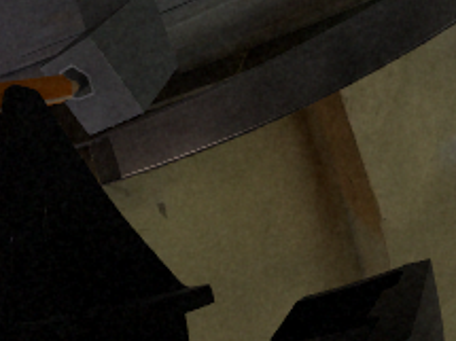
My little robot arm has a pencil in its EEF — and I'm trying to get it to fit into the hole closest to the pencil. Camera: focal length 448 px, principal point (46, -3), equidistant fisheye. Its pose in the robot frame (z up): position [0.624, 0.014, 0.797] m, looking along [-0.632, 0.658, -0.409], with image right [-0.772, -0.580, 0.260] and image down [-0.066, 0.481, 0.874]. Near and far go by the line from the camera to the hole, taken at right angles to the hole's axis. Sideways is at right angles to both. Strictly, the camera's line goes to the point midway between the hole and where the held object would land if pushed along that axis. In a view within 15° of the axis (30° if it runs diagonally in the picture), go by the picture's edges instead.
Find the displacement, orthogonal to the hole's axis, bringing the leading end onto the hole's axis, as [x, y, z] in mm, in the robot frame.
[0.3, 5.1, -0.6]

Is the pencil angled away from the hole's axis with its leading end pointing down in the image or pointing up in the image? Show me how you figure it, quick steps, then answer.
Leading end at (80, 85)
30 mm back along its center line: (19, 95)
If it were straight, that would be at (32, 131)
The difference has a component of 34.8 px up in the image
At about 3.16 px/mm, that's 34.8 / 3.16 = 11.0 mm
Its rear end leans asin(11.0 / 30) = 22° that way, so its leading end points down in the image
=> down

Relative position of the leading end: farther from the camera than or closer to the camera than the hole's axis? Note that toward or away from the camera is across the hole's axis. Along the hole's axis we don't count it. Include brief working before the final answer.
Leading end at (80, 85), hole at (76, 83)
Gap along the axis ≈ 3.9 mm
Pushed straight in, it lands at (86, 80)
Its miss has a component of 9.3 px closer to the camera
Scale that way ≈ 1.91 px/mm
Offset = 9.3 / 1.91 = 4.9 mm
=> closer

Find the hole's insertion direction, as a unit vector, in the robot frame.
[-0.89, 0.00, -0.46]
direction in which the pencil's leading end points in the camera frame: [0.70, 0.03, 0.72]
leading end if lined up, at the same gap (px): (70, 88)
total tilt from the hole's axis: 23°
